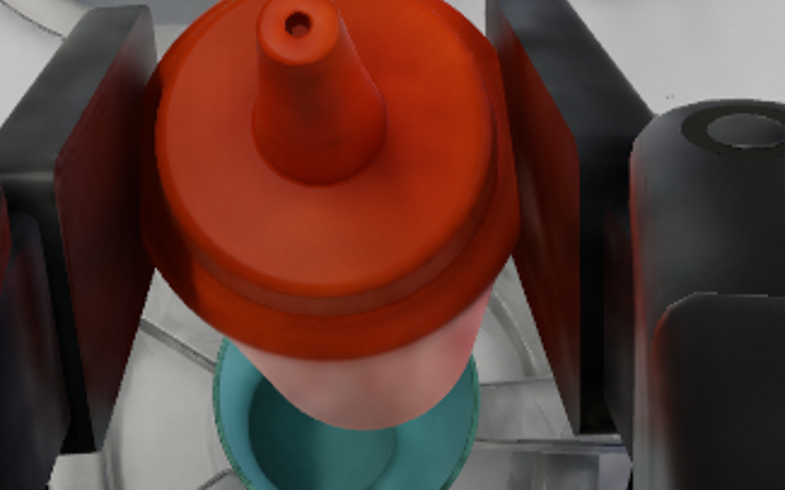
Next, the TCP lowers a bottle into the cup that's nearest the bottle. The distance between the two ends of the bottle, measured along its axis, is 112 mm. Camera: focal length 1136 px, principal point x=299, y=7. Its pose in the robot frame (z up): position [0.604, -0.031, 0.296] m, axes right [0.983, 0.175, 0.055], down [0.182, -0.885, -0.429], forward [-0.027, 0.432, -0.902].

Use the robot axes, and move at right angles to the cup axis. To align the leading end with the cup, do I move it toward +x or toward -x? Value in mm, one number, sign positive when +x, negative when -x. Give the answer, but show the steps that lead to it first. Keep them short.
Move to the right ≈ 0.8 mm, along [0.98, 0.18, 0.00]
Move toward the bottom of the picture ≈ 7.2 mm, along [0.18, -0.98, 0.00]
x: 0.8 × 0.98 + 7.2 × 0.18 = 2.1 mm
=> 2.1

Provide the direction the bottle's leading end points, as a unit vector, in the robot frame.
[0.14, 0.05, -0.99]

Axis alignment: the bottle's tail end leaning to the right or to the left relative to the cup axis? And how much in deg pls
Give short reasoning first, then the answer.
Leading end at x=362, y=310
50 mm back along its center line: x=347, y=239
If it were straight, that would be at x=408, y=229
The difference has a component of 61.3 px to the left
At about 8.67 px/mm, that's 61.3 / 8.67 = 7.1 mm
Its tail end leans asin(7.1 / 50) = 8° that way, so its leading end points to the right
=> 8° left

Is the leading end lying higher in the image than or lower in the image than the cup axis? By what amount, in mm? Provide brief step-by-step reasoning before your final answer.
Leading end at x=362, y=310, cup at x=346, y=389
Gap along the axis ≈ 36.9 mm
Pushed straight in, it lands at x=341, y=348
Its miss has a component of 41.2 px toward the top of the picture
Scale that way ≈ 5.69 px/mm
Offset = 41.2 / 5.69 = 7.2 mm
=> 7.2 mm higher

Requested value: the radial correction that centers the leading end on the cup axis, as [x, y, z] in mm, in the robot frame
[2.1, -7.0, 0.0]

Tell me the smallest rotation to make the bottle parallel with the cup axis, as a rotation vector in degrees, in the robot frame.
[-3, 8, 0]

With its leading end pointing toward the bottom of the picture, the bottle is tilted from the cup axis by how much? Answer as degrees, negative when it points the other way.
-1

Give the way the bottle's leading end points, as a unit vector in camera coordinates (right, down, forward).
[0.09, 0.41, 0.91]
